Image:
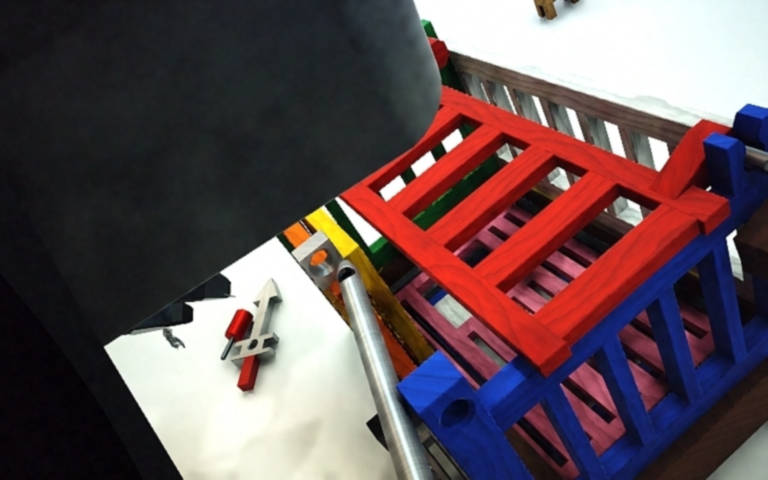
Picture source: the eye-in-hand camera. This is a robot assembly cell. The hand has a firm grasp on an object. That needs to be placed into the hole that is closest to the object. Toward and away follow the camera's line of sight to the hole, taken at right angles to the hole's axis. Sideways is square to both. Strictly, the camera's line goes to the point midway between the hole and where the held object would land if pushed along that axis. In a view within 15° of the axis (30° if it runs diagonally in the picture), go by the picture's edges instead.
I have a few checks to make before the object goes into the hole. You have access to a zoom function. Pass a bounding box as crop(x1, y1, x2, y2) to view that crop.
crop(280, 180, 410, 310)
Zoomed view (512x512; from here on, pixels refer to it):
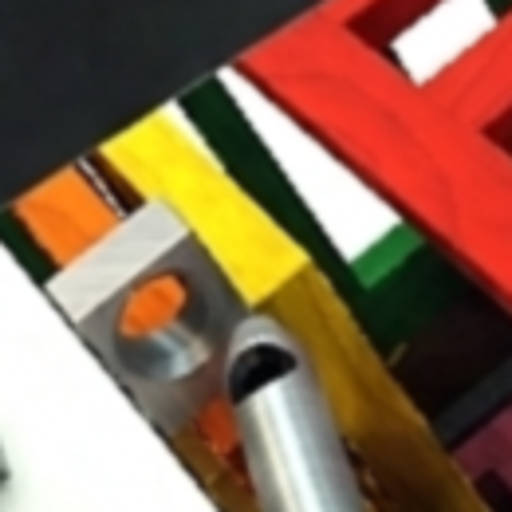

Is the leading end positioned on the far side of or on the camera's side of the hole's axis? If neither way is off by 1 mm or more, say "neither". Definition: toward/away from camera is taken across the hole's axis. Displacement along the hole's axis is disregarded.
neither

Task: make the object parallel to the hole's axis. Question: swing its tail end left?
No

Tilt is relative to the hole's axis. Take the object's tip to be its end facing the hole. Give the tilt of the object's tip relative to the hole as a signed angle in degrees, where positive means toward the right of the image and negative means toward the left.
+14°

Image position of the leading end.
(256, 336)

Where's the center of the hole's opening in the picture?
(170, 324)

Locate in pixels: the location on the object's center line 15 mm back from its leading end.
(288, 431)

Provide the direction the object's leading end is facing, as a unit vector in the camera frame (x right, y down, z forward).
[-0.23, -0.50, 0.83]

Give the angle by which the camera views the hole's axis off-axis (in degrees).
35

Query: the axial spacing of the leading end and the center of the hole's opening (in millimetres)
11

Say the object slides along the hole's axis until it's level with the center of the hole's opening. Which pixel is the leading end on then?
(209, 285)

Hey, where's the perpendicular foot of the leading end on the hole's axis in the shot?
(215, 377)
